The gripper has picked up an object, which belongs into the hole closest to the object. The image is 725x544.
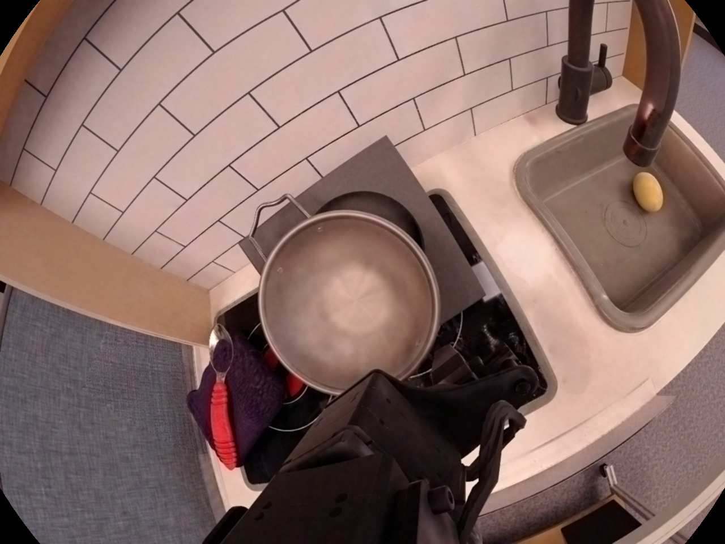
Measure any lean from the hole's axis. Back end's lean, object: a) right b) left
b

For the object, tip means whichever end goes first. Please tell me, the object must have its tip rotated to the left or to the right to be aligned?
To the left.

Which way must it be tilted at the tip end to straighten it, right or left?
left

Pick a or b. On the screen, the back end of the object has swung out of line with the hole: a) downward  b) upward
b

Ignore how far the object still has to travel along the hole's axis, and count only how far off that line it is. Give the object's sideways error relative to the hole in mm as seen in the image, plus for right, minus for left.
-4.1 mm

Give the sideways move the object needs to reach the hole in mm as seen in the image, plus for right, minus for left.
+4.1 mm

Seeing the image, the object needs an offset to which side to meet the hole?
The right

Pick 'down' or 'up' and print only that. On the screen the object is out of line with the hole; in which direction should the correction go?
up

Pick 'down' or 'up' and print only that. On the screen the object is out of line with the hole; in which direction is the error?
down

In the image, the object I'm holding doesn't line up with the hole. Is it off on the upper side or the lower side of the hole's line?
lower
